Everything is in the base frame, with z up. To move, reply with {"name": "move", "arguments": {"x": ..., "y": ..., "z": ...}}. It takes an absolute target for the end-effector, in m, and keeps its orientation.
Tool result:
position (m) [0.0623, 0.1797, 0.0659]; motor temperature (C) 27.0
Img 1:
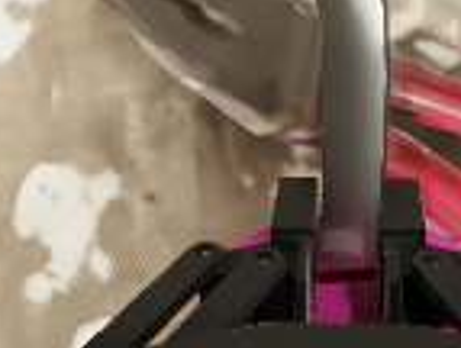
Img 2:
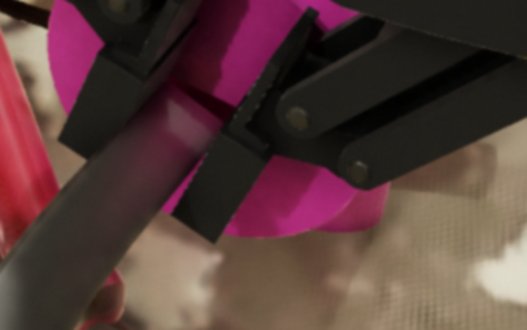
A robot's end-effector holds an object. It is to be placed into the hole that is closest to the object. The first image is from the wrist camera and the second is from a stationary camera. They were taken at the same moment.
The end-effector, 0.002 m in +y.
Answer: {"name": "move", "arguments": {"x": 0.0623, "y": 0.1817, "z": 0.0659}}
